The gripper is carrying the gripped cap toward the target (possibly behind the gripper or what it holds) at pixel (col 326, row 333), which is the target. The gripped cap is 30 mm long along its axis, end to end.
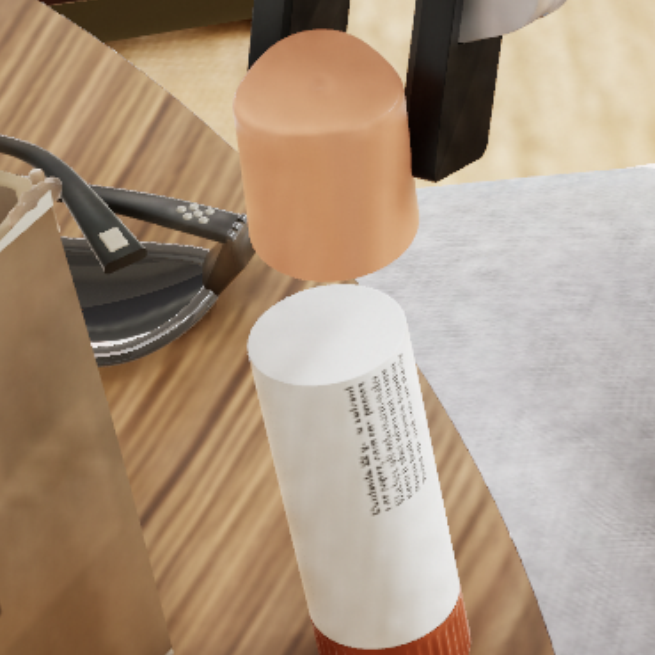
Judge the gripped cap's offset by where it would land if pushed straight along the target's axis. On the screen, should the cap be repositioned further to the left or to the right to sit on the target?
It should be repositioned further to the left.

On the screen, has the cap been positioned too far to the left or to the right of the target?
It has been positioned too far to the right.

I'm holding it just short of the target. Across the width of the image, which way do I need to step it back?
To the left.

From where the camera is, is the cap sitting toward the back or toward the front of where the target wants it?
front

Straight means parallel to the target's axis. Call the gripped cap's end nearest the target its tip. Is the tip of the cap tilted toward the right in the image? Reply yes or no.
no

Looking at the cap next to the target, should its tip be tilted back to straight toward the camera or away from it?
Its tip should be tilted back toward the camera.

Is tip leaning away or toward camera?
away
